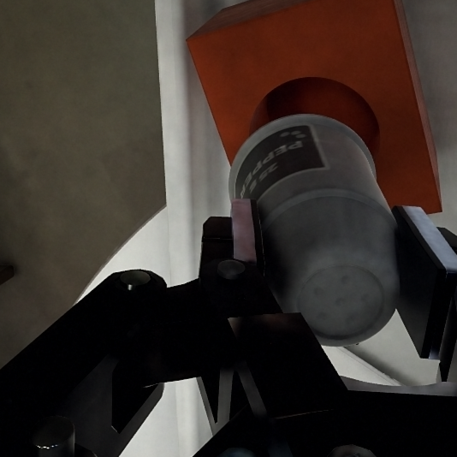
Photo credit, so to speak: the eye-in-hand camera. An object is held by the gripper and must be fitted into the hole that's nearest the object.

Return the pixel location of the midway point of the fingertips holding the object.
(319, 238)
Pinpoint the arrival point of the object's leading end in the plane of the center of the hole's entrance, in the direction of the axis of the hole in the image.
(314, 141)
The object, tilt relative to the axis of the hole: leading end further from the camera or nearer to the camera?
Further
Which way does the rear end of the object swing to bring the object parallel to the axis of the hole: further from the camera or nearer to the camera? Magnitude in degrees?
8.6° further
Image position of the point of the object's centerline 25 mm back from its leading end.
(311, 215)
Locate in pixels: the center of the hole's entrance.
(312, 140)
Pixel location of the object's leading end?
(301, 183)
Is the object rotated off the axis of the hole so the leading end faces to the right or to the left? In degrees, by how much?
12.9° left
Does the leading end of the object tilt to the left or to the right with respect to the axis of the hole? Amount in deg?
12.9° left
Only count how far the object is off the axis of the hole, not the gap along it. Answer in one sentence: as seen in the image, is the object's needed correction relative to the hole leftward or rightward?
Its needed correction is leftward.
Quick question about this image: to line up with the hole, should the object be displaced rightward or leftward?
It should be displaced leftward.
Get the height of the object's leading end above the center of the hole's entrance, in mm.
35.9
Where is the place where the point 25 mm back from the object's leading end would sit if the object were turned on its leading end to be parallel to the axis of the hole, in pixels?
(289, 221)
